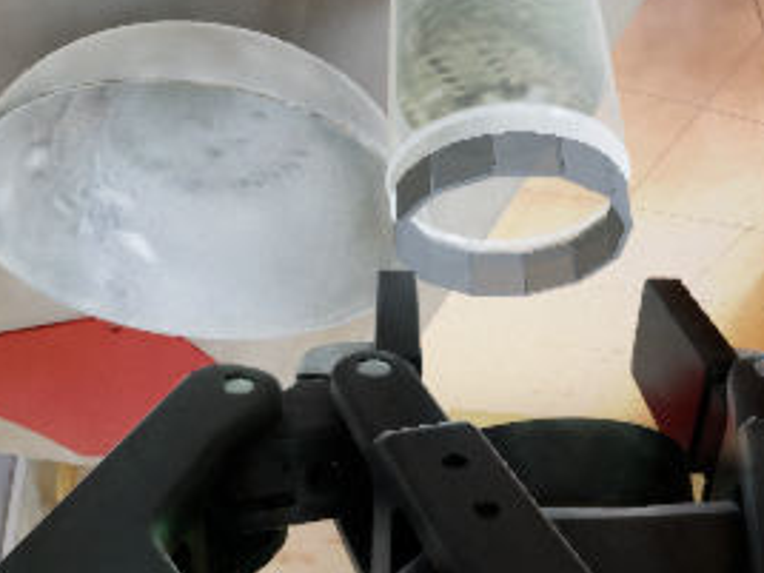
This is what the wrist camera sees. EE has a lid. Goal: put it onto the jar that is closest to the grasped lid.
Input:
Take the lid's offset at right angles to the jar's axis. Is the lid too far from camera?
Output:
Yes
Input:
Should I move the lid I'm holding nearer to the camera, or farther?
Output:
I should move it nearer.
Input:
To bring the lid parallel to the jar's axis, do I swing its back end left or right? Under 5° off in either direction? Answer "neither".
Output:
neither
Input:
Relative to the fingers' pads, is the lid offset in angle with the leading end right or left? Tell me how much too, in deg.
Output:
Can't tell exactly from this view: somewhere between 3° left and 27° right. A closer look or another angle would help.
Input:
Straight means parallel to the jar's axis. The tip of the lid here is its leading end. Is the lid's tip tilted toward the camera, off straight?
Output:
No.
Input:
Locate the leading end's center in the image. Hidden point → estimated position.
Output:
(542, 484)
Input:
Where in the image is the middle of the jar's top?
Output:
(512, 240)
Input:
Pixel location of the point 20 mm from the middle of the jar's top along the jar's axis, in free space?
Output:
(519, 339)
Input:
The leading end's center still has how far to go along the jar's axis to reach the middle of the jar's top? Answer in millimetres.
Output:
44 mm
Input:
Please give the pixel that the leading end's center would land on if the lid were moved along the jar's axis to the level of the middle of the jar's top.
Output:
(527, 261)
